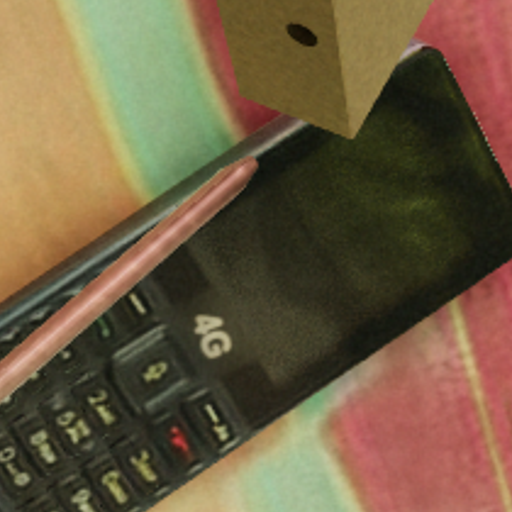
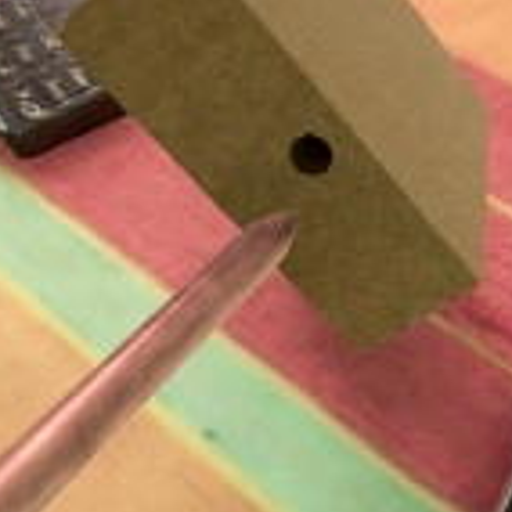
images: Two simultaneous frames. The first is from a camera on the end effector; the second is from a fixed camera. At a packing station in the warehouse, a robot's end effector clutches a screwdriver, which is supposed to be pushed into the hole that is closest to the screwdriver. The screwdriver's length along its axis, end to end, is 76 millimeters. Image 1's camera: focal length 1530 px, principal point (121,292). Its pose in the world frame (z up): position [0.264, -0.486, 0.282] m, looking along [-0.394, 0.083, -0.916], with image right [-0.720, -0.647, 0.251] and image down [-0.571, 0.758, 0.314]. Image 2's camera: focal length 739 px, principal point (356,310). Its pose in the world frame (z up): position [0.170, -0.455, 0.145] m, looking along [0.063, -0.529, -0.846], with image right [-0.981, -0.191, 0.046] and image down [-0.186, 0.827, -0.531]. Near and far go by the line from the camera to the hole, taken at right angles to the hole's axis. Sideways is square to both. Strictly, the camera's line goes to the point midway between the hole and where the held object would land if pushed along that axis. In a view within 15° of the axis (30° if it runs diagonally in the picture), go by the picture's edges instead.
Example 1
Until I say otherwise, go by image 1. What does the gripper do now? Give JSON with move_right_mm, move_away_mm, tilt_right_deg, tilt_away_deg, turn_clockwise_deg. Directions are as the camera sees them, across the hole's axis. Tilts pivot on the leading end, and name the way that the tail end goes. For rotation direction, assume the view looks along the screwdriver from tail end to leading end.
{"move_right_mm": -3.1, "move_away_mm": 1.7, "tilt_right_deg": 17, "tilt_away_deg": 1, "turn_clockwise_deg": 0}
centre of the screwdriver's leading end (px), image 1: (253,161)
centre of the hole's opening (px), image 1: (301,34)
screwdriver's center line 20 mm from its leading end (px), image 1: (144,255)
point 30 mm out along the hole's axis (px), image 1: (195,210)
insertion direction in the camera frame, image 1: [0.50, -0.82, 0.28]
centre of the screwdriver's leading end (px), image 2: (287,220)
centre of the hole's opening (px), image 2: (311,155)
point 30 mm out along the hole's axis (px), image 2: (231,303)
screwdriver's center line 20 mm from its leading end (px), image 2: (142,364)
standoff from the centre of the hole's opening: 20.5 mm
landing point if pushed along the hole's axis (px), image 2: (331,134)
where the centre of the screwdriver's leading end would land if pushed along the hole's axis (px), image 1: (324,41)
